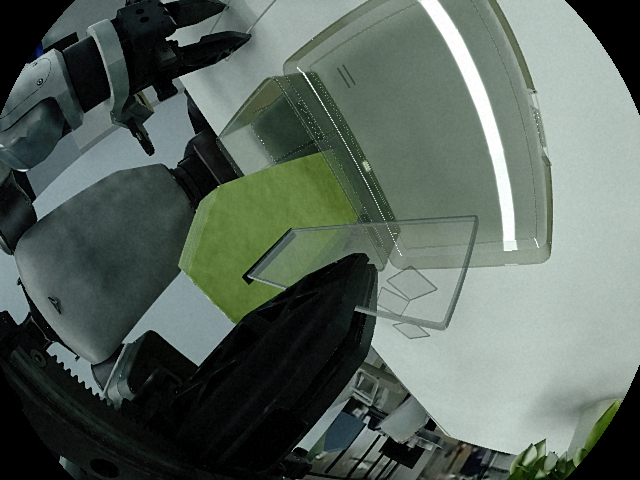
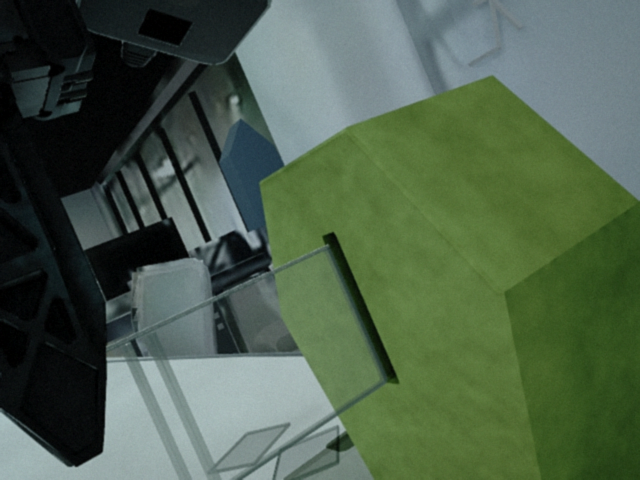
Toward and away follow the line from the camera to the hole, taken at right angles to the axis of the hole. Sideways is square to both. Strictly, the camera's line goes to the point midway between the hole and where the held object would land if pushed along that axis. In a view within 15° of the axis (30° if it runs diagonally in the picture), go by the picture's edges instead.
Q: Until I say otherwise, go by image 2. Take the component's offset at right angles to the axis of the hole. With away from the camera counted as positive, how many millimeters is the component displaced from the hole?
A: -2.4 mm
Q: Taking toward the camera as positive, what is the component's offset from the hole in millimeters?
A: 2.4 mm
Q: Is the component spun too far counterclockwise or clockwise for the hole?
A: Counterclockwise
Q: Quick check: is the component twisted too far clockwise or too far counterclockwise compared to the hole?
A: counterclockwise
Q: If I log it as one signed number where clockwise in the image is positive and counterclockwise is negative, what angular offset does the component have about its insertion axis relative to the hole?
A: -2°
